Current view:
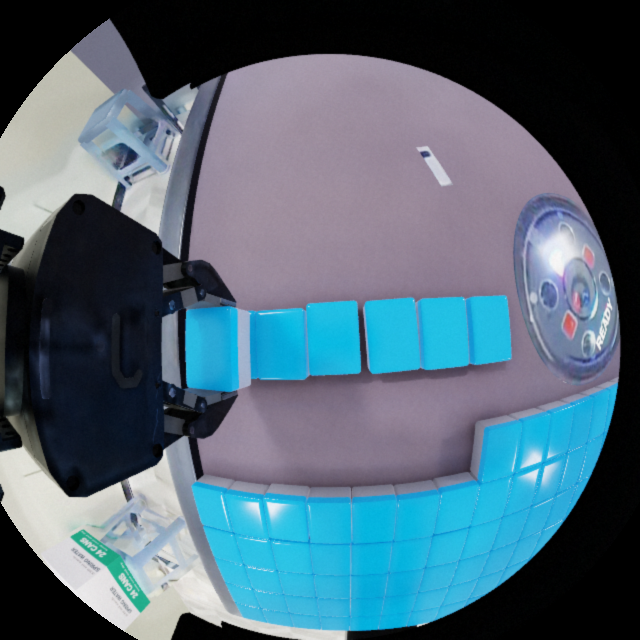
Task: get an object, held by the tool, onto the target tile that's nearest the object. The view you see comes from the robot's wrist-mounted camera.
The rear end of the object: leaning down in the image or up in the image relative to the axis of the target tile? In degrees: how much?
up, 1°

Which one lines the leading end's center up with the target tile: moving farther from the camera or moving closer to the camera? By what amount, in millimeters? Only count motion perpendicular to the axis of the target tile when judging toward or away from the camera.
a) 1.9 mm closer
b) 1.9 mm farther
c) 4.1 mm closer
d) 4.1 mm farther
b

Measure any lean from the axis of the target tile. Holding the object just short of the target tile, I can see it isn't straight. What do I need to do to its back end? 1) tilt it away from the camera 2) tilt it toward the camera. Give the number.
2

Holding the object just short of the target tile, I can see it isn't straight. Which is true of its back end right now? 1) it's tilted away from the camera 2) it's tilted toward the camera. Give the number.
1

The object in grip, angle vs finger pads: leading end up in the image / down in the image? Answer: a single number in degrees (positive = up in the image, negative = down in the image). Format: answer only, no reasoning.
1

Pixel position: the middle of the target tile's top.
(233, 345)

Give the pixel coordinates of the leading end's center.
(228, 348)

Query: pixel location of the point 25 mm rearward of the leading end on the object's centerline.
(207, 348)

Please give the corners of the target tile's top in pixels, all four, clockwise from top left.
(212, 312), (254, 310), (257, 379), (214, 378)

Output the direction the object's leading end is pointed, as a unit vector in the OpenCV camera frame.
[0.19, 0.09, 0.98]

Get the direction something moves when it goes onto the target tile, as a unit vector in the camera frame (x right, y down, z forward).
[0.12, 0.08, 0.99]

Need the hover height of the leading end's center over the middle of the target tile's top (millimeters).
12.7 mm

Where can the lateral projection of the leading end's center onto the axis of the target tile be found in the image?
(225, 345)

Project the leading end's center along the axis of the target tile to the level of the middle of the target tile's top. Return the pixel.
(235, 348)

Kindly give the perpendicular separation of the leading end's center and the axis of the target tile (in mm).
2.9 mm

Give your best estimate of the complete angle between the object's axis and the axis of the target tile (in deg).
5°
